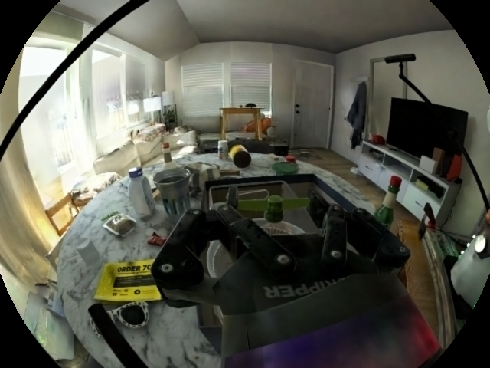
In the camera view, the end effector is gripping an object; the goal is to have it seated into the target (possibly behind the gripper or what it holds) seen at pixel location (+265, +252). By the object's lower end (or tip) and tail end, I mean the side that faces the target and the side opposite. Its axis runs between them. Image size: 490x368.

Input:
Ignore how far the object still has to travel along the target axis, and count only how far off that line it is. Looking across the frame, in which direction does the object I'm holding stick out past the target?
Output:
To the right.
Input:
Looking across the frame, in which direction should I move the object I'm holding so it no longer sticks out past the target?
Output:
To the left.
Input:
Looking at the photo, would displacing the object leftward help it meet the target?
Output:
Yes
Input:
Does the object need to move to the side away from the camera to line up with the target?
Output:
No
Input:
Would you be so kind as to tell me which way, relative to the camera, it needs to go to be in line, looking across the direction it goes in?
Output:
Toward the camera
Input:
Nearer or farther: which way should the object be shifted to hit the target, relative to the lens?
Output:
Nearer
